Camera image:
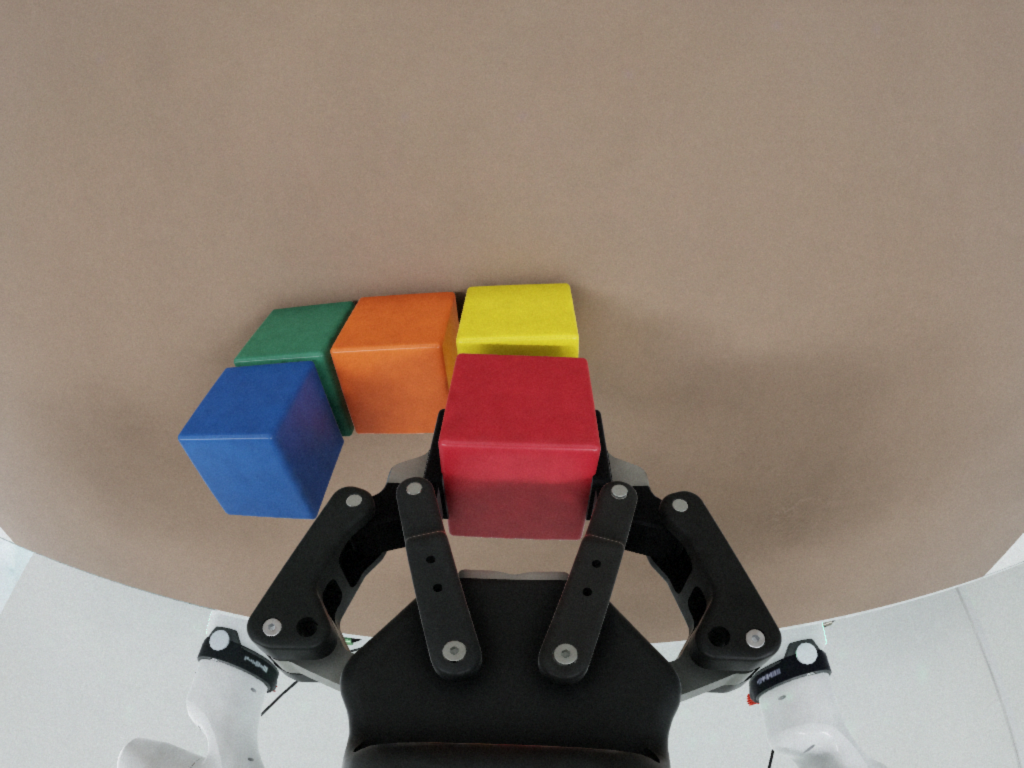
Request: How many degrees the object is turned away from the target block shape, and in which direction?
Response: 4° clockwise
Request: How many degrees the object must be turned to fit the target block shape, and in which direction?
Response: 4° counterclockwise
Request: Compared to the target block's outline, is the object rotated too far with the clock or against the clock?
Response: with
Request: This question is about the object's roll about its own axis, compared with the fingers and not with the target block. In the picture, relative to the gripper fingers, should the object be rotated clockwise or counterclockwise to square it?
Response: It should be rotated counterclockwise.
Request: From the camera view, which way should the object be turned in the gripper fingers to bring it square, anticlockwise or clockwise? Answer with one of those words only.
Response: anticlockwise
